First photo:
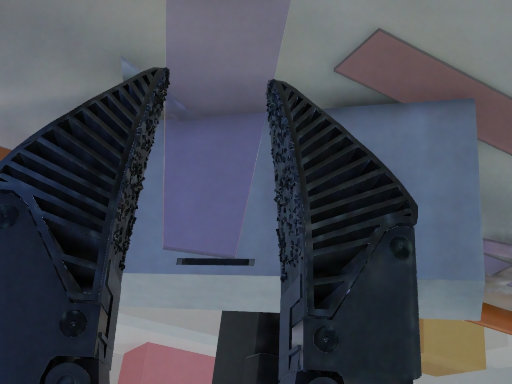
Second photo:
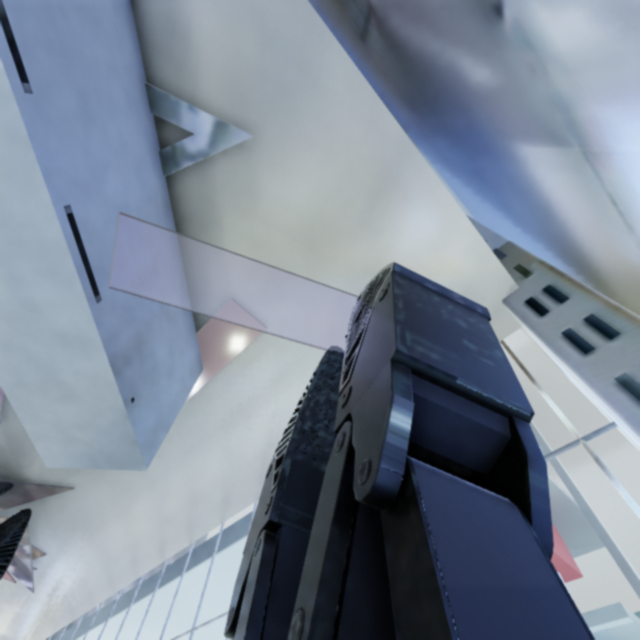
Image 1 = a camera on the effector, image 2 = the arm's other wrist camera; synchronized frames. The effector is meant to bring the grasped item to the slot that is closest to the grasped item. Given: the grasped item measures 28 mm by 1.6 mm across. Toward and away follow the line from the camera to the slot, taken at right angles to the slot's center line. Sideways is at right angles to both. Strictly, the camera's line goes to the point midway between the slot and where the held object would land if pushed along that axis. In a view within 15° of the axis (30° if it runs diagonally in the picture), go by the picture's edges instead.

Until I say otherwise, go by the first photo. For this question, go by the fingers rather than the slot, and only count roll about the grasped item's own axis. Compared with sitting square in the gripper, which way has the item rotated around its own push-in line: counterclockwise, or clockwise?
It has rotated clockwise, by 4 degrees.
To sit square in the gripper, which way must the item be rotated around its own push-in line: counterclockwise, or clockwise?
It must be rotated counterclockwise, by 4 degrees.
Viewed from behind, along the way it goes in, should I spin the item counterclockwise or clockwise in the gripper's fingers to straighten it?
counterclockwise
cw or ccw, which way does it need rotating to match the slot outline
cw
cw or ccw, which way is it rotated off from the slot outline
ccw
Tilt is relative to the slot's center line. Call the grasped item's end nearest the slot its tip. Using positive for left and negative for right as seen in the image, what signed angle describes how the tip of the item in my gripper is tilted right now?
22°
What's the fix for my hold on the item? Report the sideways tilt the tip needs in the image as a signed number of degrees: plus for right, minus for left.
22°
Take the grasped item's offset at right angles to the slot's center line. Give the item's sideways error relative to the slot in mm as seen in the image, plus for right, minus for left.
-2.0 mm
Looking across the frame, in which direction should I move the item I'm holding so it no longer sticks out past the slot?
To the right.
